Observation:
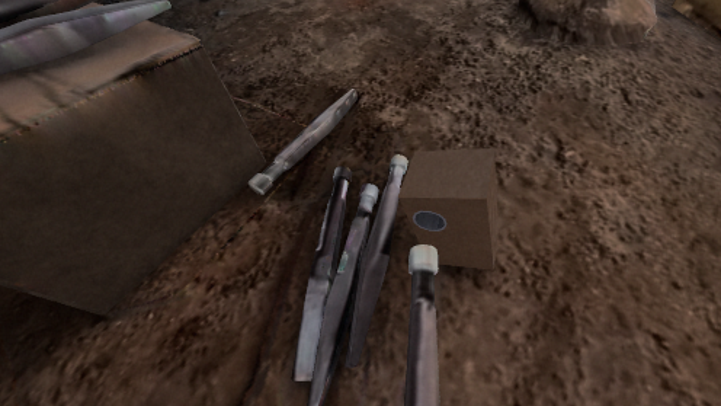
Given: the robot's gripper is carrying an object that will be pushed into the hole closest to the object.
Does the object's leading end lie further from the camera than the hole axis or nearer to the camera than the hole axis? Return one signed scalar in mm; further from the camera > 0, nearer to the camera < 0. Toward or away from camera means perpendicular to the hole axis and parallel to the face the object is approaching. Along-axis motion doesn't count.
5
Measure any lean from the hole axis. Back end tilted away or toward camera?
toward
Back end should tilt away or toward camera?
away
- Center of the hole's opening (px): [429, 221]
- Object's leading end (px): [423, 250]
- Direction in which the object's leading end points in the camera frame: [0.04, -0.76, 0.65]
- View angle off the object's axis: 55.9°
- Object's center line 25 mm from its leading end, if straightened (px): [414, 282]
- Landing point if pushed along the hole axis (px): [430, 225]
